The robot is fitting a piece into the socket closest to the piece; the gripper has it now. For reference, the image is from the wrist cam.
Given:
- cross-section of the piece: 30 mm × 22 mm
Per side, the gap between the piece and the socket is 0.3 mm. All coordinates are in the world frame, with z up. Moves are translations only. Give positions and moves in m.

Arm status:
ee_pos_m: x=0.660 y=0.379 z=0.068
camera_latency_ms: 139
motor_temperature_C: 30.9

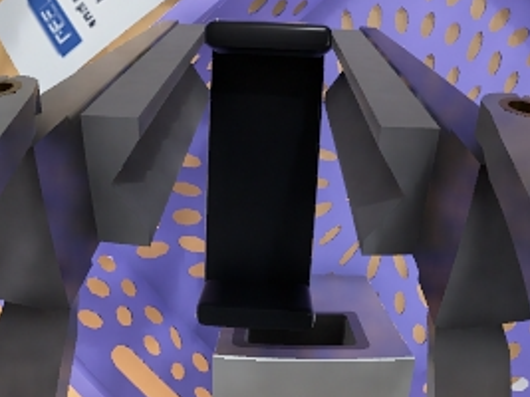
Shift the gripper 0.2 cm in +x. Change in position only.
x=0.002 y=0.000 z=0.000
